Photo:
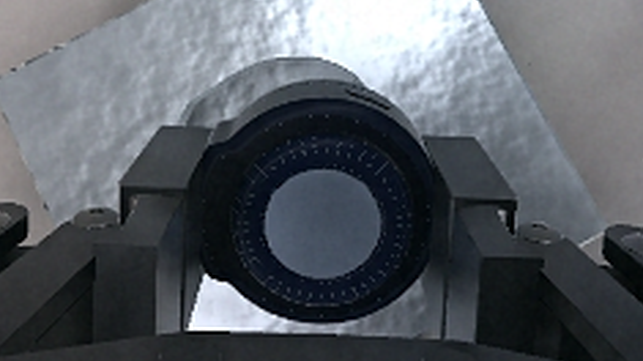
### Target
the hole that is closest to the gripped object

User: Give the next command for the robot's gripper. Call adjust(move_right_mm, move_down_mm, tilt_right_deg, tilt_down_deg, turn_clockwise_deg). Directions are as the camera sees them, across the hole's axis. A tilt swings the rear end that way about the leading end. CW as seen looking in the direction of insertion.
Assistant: adjust(-4.4, -1.5, -1, -17, 0)
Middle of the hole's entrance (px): (285, 166)
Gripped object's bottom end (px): (315, 182)
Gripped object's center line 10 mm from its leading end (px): (315, 216)
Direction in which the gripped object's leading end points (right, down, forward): [-0.01, -0.15, 0.99]
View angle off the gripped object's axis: 23.2°
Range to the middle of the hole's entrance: 10.9 cm
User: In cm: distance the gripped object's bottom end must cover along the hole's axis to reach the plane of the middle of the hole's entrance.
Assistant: Hard to tell when looking along the axis: probably 0 to 0.8 cm. A side view would settle it.
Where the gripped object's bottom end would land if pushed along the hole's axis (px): (316, 177)
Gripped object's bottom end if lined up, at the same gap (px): (282, 171)
